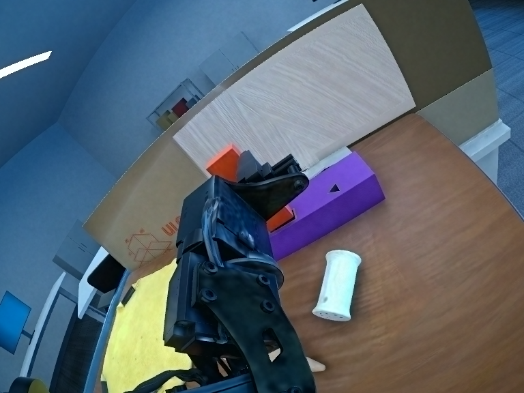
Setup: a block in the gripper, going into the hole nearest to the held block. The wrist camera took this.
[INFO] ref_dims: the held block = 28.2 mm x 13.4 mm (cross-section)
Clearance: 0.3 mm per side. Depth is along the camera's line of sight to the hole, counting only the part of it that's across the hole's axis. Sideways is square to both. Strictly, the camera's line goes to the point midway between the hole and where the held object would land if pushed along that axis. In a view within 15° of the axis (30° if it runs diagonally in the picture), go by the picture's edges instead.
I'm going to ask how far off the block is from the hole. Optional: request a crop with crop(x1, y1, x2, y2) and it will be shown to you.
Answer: crop(200, 130, 310, 240)
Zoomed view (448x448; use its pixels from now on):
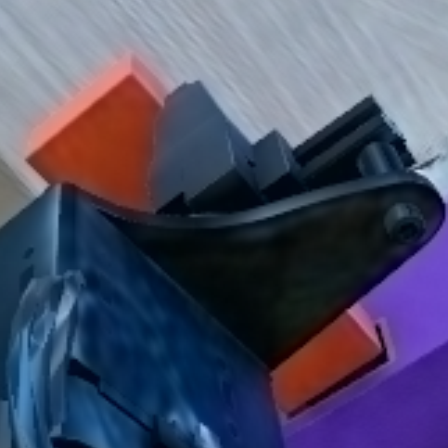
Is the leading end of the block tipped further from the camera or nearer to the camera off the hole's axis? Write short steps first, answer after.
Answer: If it were straight, the block would be seen about 52° from end-on
It's seen about 55° from end-on
Its tail end leans 55 - 52 = 3° further from the camera, so its leading end points nearer to the camera
Answer: nearer
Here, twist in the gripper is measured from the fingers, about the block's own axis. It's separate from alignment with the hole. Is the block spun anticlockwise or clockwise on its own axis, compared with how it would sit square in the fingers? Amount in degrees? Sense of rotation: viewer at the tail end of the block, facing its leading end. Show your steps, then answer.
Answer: Across its leading end, its midline runs from (282, 398) to (378, 335)
Square in the fingers, that would run from (281, 397) to (378, 336)
So it's rolled about 1° anticlockwise
Answer: anticlockwise, 1°
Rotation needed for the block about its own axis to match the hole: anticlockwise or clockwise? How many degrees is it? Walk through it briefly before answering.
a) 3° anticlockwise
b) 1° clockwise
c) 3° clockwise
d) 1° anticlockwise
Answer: Across its leading end, its midline runs from (282, 398) to (378, 335)
Matched to the hole, that would run from (281, 396) to (378, 337)
So it's rolled about 3° anticlockwise
Answer: c
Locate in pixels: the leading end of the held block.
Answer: (329, 367)
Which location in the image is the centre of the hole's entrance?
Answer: (333, 371)
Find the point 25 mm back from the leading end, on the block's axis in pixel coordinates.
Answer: (266, 301)
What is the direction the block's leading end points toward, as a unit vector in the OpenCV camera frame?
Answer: [0.61, 0.64, 0.47]
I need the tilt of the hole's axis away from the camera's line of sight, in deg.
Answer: 52°
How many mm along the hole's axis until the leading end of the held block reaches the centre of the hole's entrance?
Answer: 1.8 mm
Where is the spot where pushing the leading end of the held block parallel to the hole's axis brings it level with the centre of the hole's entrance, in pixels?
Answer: (333, 371)
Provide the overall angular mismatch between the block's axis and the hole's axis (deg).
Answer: 3°
